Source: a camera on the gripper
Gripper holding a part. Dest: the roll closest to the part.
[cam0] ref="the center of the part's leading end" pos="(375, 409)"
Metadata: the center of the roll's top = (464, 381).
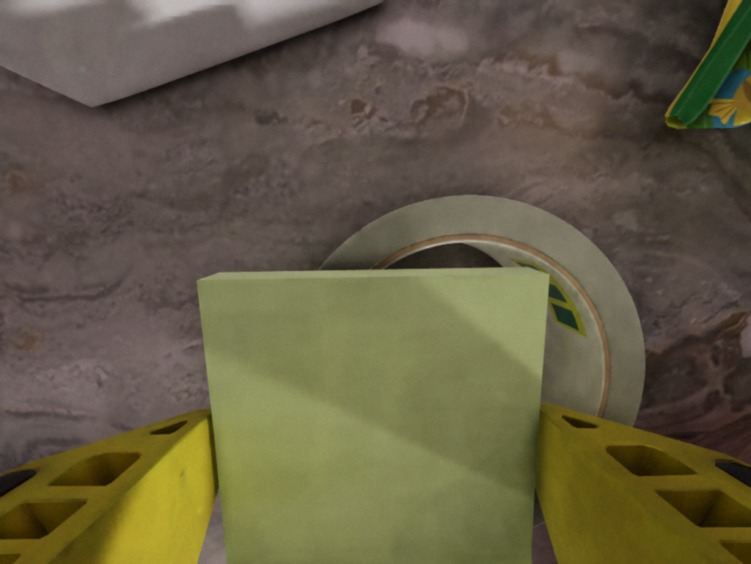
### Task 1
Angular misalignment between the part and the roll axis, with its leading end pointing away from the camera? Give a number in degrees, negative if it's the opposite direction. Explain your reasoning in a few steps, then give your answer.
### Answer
Leading end at (375, 409)
10 mm back along its center line: (375, 432)
If it were straight, that would be at (376, 430)
The difference has a component of 1.9 px away from the camera
At about 3.97 px/mm, that's 1.9 / 3.97 = 0.5 mm
Its rear end leans asin(0.5 / 10) = 3° that way, so its leading end points towards the camera
=> -3
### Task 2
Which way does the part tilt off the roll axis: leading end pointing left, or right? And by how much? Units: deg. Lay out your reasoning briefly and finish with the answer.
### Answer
Leading end at (375, 409)
10 mm back along its center line: (375, 432)
If it were straight, that would be at (376, 430)
The difference has a component of 1.1 px left
At about 4.21 px/mm, that's 1.1 / 4.21 = 0.3 mm
Its rear end leans asin(0.3 / 10) = 2° that way, so its leading end points right
=> right, 2 degrees
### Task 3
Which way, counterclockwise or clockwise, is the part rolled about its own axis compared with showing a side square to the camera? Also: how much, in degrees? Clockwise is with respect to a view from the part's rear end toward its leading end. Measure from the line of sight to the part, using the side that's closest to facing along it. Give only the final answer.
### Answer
counterclockwise, 1 degree
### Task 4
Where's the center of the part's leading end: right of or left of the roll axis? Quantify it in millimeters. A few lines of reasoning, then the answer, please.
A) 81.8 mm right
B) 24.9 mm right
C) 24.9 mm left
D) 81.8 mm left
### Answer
Leading end at (375, 409), roll at (464, 381)
Gap along the axis ≈ 3.2 mm
Pushed straight on, it lands at (375, 404)
Its miss has a component of 91.4 px left
Scale that way ≈ 3.67 px/mm
Offset = 91.4 / 3.67 = 24.9 mm
=> C
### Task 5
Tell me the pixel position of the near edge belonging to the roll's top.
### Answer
(414, 201)
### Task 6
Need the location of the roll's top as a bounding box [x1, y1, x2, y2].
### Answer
[282, 194, 647, 544]
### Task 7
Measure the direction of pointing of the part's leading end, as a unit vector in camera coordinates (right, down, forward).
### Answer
[0.00, -0.19, 0.98]
